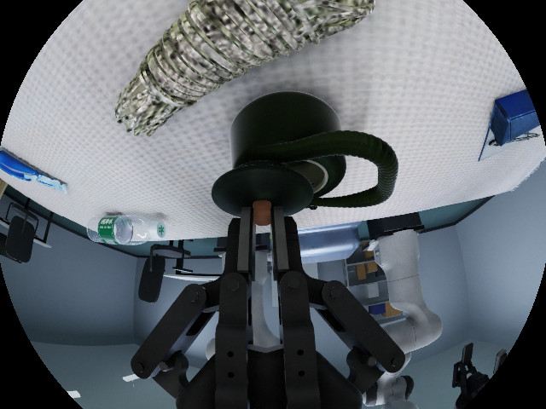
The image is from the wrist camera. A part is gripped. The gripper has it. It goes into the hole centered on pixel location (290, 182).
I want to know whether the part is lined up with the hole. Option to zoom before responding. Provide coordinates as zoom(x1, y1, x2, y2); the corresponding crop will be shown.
zoom(160, 40, 380, 260)
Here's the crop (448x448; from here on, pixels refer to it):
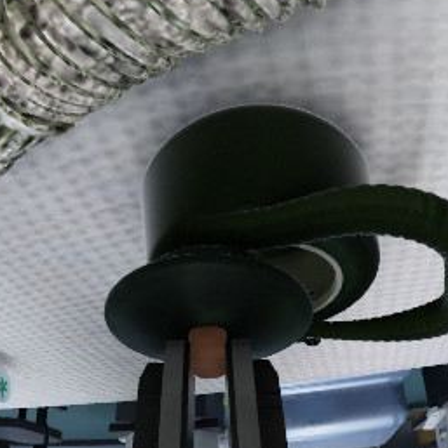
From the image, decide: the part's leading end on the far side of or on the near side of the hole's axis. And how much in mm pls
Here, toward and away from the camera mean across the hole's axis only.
Near side, 20.0 mm
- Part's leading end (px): [208, 288]
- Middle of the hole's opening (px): [266, 290]
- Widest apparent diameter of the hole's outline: 143 px
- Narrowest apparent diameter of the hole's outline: 76 px
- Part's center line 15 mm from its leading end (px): [208, 331]
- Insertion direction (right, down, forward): [-0.03, -0.90, 0.44]
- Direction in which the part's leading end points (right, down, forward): [-0.03, -0.89, 0.46]
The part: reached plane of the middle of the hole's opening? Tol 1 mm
No
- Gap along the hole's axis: 11.0 mm
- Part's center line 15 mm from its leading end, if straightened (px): [208, 332]
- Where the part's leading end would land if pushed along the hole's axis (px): [208, 260]
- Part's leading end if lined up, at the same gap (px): [268, 316]
